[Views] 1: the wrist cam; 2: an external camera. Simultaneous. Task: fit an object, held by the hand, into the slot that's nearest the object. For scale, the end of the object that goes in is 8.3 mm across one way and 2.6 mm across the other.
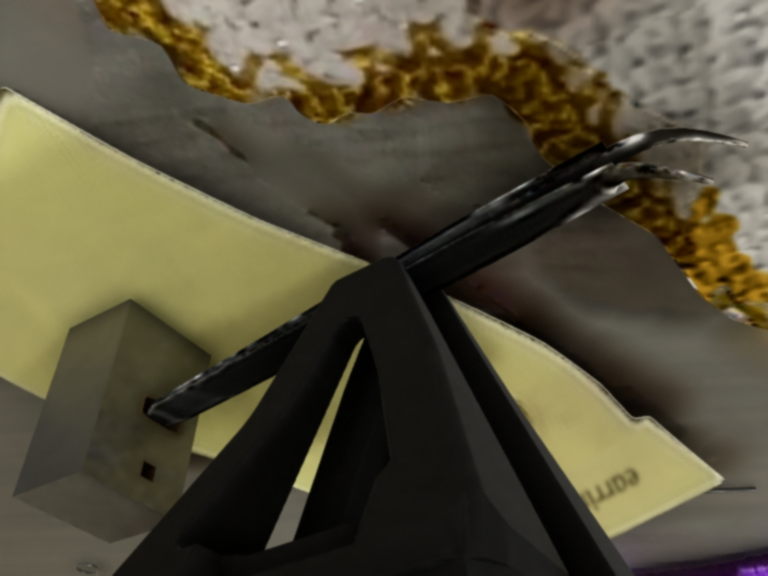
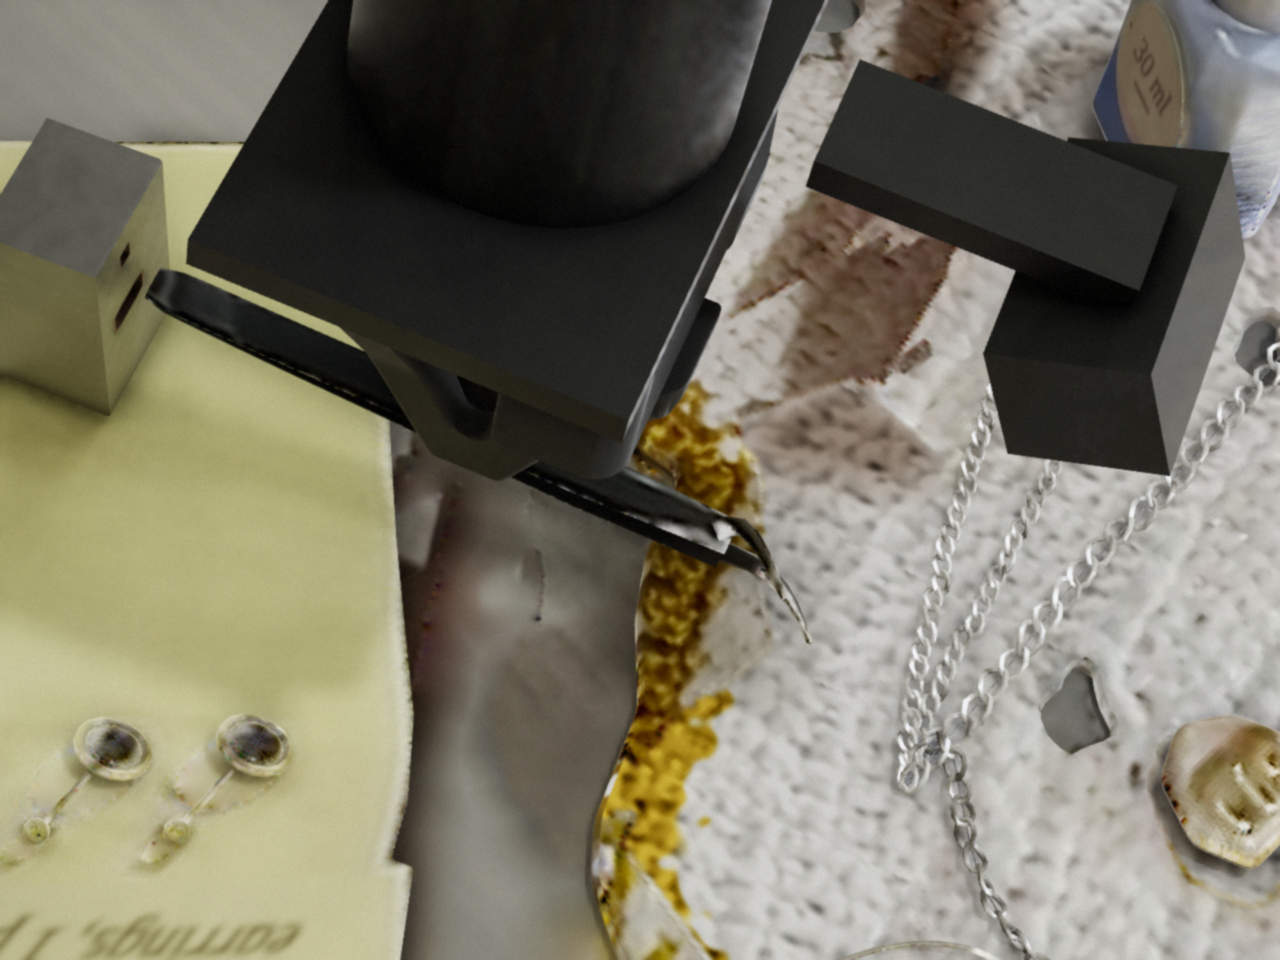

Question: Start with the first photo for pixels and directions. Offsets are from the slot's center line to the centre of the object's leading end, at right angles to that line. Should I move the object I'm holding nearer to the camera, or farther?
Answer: I should move it farther.
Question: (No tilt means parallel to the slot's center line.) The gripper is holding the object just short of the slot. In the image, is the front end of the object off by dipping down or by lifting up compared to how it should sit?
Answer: down
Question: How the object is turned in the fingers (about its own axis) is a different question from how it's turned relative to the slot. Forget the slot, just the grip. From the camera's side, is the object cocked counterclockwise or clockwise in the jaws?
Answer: counterclockwise
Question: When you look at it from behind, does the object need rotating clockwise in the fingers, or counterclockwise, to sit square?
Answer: clockwise
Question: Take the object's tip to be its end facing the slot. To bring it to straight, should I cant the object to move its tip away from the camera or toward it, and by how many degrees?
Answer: Tip away from the camera, 6°
